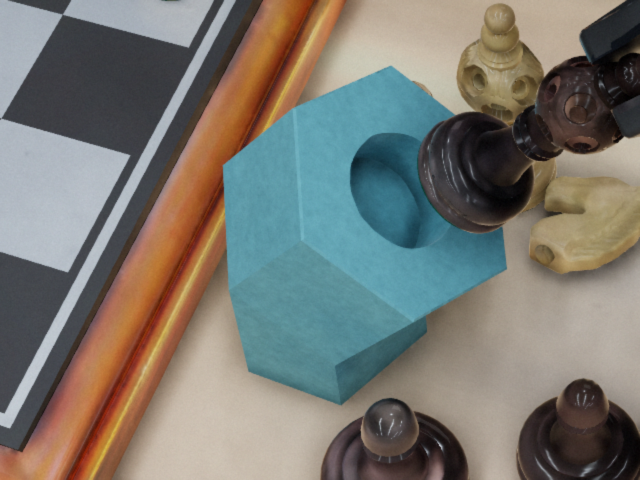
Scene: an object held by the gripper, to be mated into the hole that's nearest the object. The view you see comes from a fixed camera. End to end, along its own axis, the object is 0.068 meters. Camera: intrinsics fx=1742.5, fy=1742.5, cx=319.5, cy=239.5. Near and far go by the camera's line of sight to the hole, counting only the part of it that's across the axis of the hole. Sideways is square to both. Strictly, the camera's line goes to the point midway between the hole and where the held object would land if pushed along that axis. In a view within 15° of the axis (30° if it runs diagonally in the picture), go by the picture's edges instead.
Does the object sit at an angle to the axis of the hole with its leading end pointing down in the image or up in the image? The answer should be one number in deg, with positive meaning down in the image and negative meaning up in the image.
-1
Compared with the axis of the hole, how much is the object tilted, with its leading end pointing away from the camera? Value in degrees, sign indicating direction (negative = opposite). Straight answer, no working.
-1
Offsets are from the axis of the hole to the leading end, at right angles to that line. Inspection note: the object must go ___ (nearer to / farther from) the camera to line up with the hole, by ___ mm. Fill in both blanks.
Nearer to, 5.0 mm
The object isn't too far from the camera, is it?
Yes, it is.
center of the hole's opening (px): (403,189)
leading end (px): (465,177)
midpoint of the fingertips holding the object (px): (619,85)
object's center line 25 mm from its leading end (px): (532,136)
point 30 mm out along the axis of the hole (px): (475,141)
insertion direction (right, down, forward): [-0.49, 0.33, 0.80]
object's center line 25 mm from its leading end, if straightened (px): (529,136)
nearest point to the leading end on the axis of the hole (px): (438,165)
